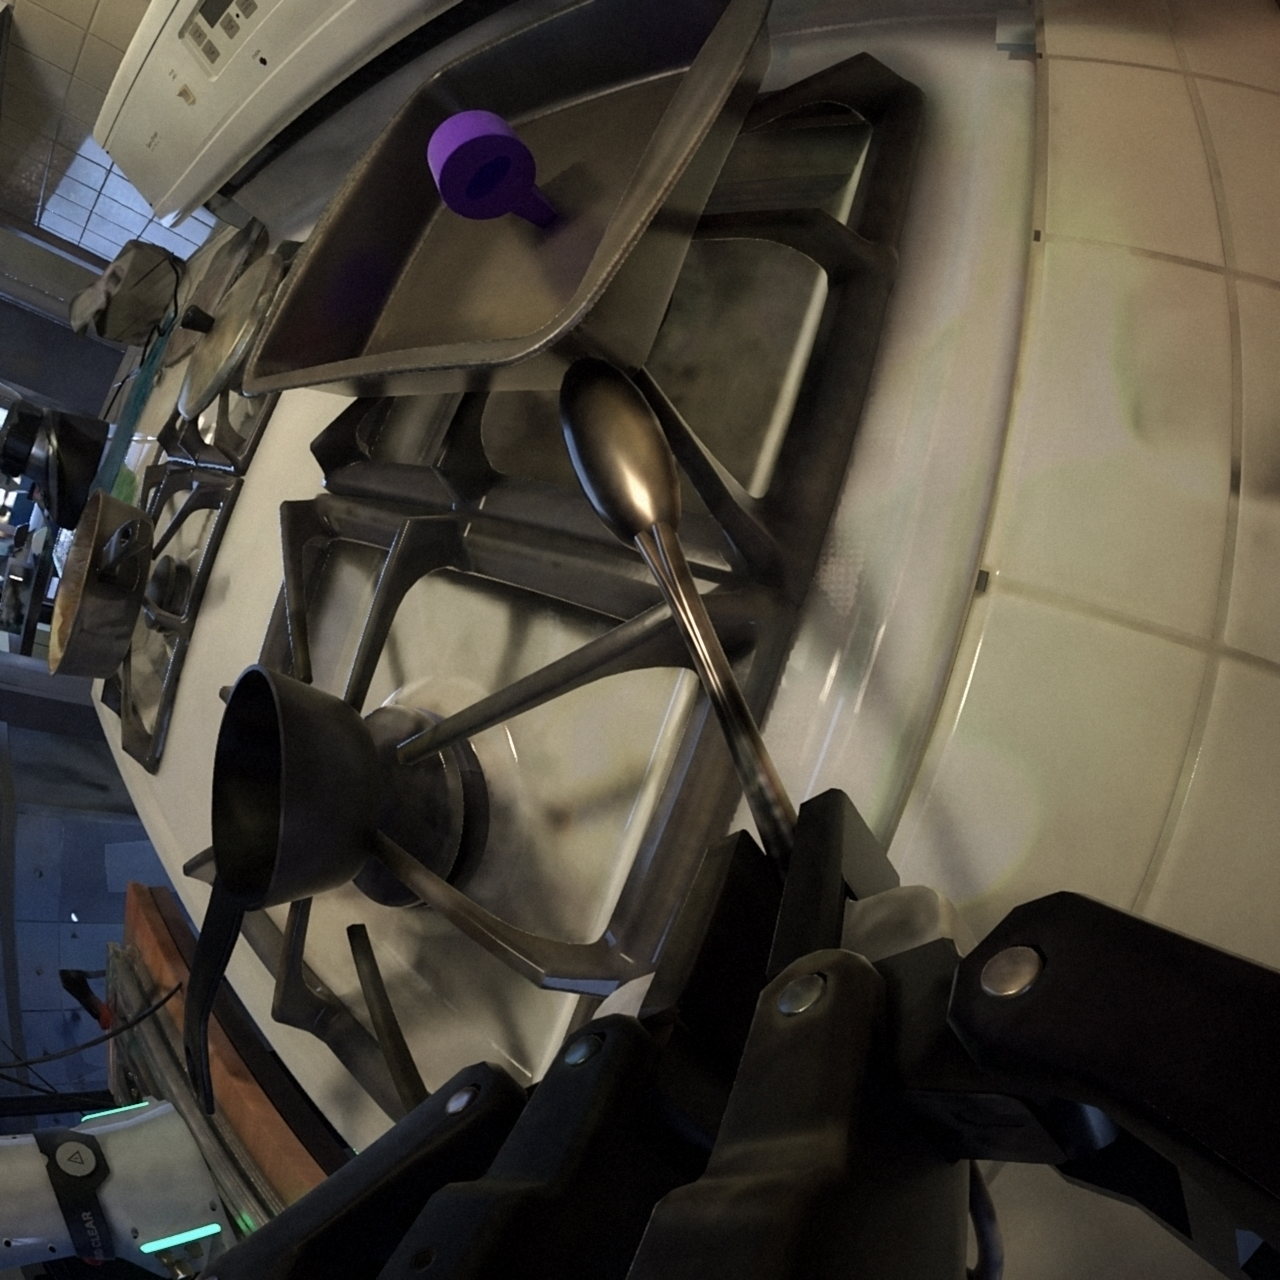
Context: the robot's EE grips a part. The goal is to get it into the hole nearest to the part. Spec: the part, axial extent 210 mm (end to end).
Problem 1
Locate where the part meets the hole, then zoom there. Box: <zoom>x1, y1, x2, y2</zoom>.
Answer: <zoom>250, 50, 880, 680</zoom>
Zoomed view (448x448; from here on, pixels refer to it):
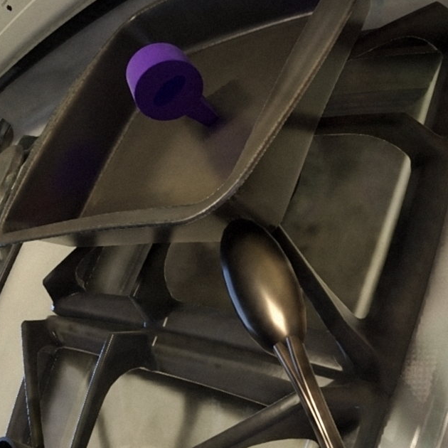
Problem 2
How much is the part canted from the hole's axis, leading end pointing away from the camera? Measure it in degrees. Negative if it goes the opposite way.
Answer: 0
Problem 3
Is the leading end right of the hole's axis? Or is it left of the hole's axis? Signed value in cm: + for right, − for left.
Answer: -0.3
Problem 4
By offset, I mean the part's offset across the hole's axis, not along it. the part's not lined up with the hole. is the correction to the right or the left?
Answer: to the right
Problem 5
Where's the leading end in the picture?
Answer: [230, 222]
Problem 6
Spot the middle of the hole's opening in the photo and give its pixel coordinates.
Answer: [169, 91]
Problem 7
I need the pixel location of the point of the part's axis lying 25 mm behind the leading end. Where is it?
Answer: [254, 270]
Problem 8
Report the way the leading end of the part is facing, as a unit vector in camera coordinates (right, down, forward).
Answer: [-0.35, -0.84, 0.42]
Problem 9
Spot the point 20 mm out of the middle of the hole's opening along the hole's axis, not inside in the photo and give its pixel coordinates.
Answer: [176, 104]
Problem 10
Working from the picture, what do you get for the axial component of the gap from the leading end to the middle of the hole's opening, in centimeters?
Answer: 12.4
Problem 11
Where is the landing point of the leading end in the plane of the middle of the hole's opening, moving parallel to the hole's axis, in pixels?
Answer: [163, 94]
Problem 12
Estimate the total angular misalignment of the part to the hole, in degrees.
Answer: 0
